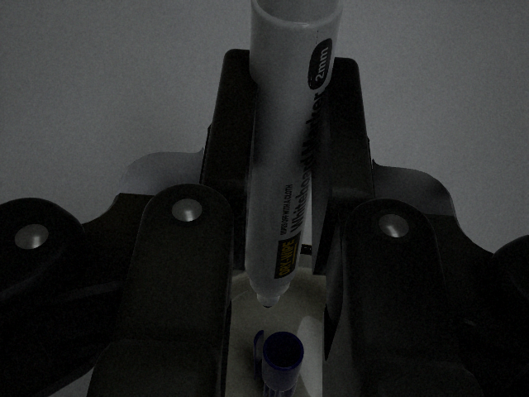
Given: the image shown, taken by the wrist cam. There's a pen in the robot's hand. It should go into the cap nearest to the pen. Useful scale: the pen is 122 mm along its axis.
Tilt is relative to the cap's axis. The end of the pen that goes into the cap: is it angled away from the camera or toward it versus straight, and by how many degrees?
Away from the camera, 3°
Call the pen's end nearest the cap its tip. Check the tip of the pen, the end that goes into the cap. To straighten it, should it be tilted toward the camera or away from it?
Toward the camera
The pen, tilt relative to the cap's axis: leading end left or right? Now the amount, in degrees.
left, 1°
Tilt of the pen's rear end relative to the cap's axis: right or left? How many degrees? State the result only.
right, 1°
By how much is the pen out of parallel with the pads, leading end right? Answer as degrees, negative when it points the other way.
+1
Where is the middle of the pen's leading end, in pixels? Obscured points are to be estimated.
[267, 305]
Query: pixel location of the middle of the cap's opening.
[283, 350]
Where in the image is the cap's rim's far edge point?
[285, 334]
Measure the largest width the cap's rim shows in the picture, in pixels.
35 px
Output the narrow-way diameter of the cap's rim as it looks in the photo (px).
33 px
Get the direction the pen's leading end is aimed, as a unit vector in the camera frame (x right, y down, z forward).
[-0.04, 0.58, 0.81]
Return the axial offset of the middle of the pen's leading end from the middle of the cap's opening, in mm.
33.5 mm
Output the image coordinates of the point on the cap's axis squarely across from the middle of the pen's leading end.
[289, 308]
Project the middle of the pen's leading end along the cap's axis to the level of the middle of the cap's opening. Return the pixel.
[264, 347]
